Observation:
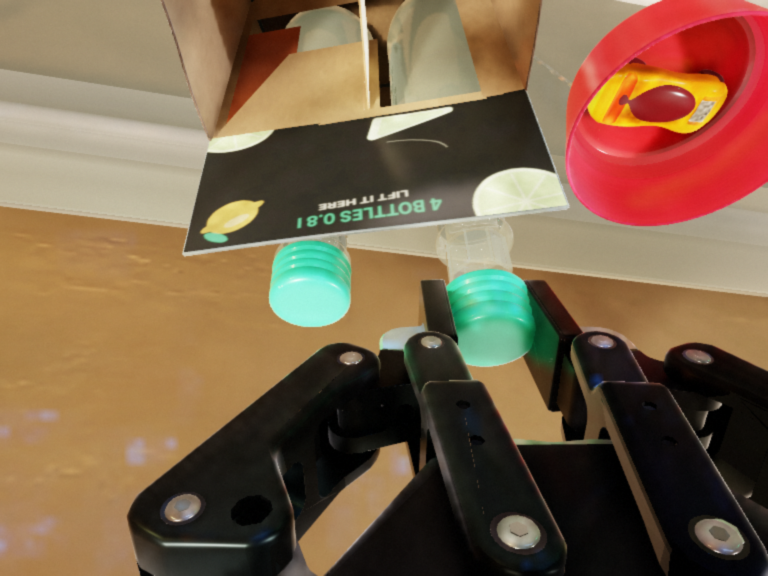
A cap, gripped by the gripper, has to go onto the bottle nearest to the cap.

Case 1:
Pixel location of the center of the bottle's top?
[480, 279]
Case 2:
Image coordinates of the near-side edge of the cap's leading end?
[478, 267]
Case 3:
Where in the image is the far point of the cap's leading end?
[487, 322]
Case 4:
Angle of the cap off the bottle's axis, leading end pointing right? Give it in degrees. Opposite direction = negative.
+1
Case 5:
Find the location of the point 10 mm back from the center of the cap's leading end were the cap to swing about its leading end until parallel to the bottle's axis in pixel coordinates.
[488, 324]
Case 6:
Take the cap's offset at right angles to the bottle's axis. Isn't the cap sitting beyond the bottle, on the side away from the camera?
No
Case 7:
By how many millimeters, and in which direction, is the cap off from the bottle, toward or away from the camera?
3.4 mm toward the camera
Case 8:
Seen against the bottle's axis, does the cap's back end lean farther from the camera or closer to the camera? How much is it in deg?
1° closer
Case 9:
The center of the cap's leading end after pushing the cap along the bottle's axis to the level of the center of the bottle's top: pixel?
[478, 272]
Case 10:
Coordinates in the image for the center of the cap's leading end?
[483, 296]
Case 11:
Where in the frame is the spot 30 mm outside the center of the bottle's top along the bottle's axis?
[495, 361]
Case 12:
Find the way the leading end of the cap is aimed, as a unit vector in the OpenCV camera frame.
[-0.01, -0.76, 0.65]
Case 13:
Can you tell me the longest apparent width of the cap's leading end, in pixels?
89
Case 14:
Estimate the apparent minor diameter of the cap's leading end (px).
55
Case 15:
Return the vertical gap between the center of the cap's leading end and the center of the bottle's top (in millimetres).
9.6
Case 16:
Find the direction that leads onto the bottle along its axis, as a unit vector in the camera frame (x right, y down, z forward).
[-0.03, -0.76, 0.65]
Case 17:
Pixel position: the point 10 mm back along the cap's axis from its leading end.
[487, 323]
